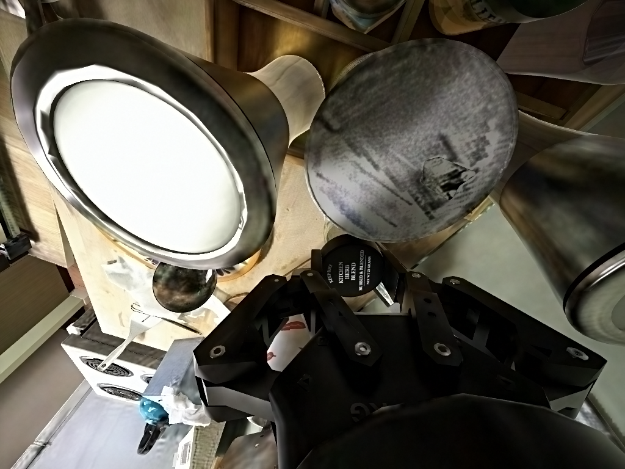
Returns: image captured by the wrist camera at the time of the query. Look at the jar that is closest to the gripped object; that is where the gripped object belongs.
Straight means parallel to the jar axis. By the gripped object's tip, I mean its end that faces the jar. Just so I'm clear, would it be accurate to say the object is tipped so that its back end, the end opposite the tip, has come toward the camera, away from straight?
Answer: Yes
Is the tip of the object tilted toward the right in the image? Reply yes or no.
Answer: no
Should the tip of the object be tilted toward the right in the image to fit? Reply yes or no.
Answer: yes
